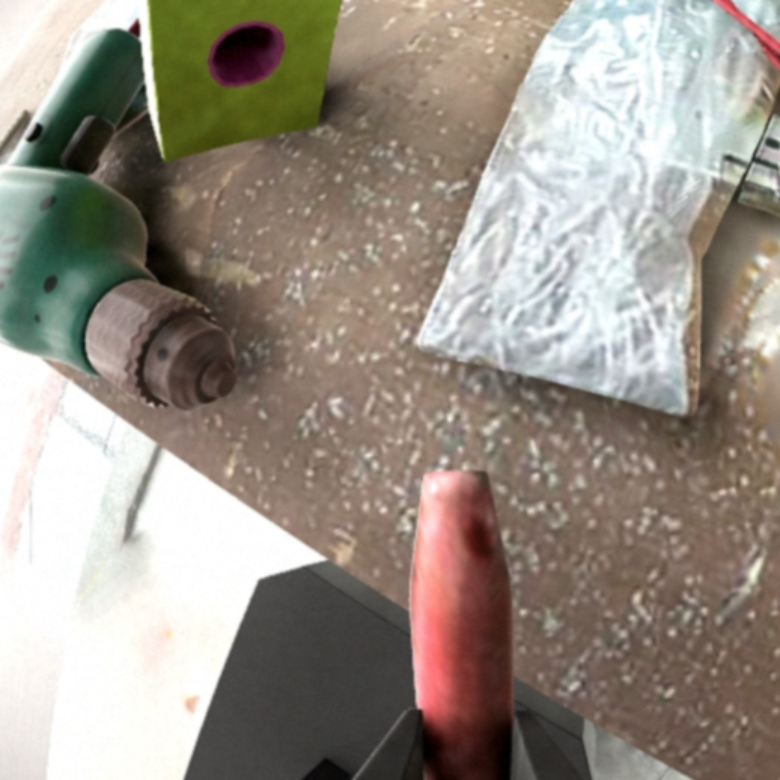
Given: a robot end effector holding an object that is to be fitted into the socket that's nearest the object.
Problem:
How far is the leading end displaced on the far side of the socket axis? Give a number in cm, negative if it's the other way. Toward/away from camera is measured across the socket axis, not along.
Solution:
0.00
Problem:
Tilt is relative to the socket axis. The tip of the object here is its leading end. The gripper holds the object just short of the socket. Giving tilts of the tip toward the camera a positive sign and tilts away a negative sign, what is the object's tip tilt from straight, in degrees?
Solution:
+2°
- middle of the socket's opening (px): (246, 55)
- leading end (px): (454, 474)
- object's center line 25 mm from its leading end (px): (458, 602)
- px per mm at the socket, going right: 3.4
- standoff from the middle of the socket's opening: 14.50 cm
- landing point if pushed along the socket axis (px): (245, 55)
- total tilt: 24°
